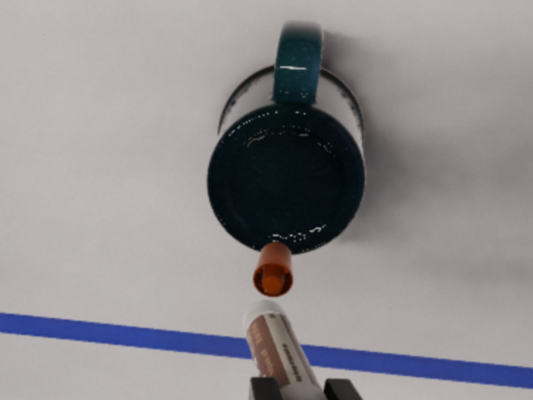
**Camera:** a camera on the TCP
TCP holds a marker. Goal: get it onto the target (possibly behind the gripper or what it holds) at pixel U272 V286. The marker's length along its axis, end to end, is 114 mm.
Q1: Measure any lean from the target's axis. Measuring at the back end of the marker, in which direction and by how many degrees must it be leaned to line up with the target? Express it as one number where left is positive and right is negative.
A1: +8.8°
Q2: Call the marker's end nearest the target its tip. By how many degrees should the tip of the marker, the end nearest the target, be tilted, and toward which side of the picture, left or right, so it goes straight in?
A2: 8.8° to the right
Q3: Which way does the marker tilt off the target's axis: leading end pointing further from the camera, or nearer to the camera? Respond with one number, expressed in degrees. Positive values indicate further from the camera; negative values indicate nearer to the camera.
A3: 16.8
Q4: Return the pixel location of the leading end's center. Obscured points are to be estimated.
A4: (264, 320)
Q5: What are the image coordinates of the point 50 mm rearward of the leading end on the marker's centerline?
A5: (282, 368)
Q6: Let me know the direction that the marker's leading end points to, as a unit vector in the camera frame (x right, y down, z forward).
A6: [-0.06, -0.36, 0.93]
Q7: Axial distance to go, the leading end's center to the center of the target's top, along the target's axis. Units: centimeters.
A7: 2.67 cm
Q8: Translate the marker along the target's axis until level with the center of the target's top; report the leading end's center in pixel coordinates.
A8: (268, 287)
